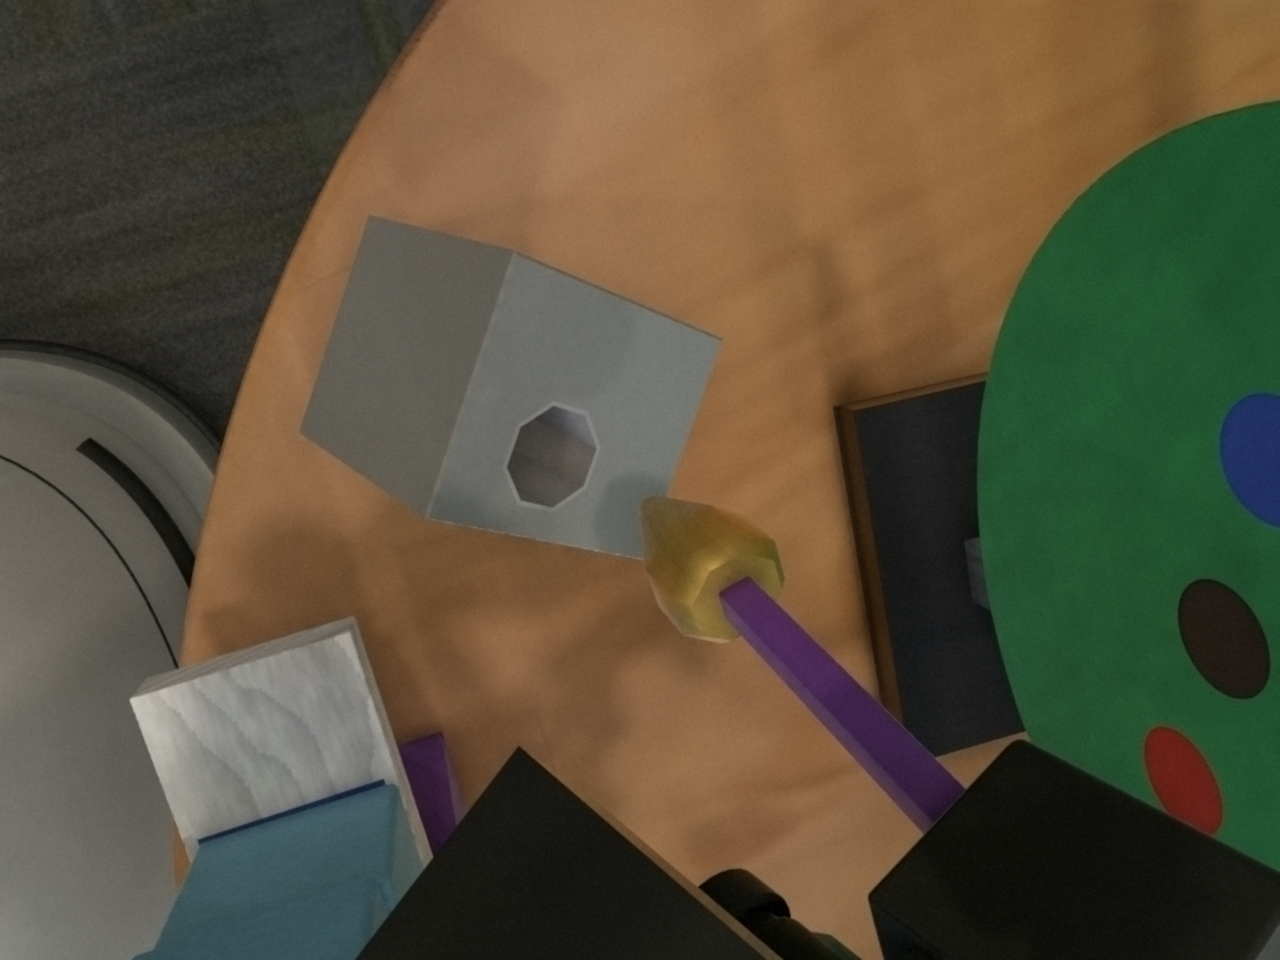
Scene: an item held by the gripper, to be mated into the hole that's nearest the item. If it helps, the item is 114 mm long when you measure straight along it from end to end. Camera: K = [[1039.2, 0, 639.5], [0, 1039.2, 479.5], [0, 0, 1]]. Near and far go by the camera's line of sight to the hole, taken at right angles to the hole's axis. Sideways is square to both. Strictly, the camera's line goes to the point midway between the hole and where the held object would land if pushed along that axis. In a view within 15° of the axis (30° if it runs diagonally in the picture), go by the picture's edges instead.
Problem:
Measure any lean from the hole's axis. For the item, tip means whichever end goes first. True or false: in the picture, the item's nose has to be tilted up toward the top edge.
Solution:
False
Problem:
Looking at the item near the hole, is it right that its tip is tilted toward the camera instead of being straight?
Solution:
No
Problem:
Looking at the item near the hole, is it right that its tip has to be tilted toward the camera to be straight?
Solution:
Yes
